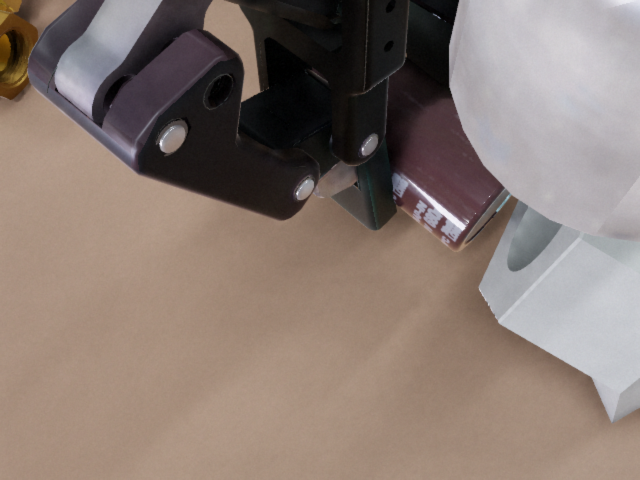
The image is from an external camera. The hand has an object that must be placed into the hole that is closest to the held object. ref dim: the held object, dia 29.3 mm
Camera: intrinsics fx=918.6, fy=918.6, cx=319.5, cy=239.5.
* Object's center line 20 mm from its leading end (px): (431, 155)
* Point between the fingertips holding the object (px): (397, 153)
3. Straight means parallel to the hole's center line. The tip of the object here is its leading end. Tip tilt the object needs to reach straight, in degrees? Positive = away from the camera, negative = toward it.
+18°
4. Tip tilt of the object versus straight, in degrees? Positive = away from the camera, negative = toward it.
-18°
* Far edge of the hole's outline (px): (530, 203)
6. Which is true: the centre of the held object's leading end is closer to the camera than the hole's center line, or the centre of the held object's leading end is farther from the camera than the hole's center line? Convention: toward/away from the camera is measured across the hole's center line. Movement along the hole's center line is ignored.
Farther
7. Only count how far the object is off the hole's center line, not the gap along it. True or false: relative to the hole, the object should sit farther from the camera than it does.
False
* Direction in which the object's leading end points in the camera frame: [0.74, 0.63, -0.21]
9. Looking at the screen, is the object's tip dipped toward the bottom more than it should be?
Yes
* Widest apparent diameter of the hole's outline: 138 px
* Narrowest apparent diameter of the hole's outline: 38 px
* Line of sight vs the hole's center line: 74°
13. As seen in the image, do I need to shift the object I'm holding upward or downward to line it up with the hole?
upward
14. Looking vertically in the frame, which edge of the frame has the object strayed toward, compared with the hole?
The bottom edge
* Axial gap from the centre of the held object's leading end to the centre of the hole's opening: 7.7 mm
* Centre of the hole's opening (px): (546, 212)
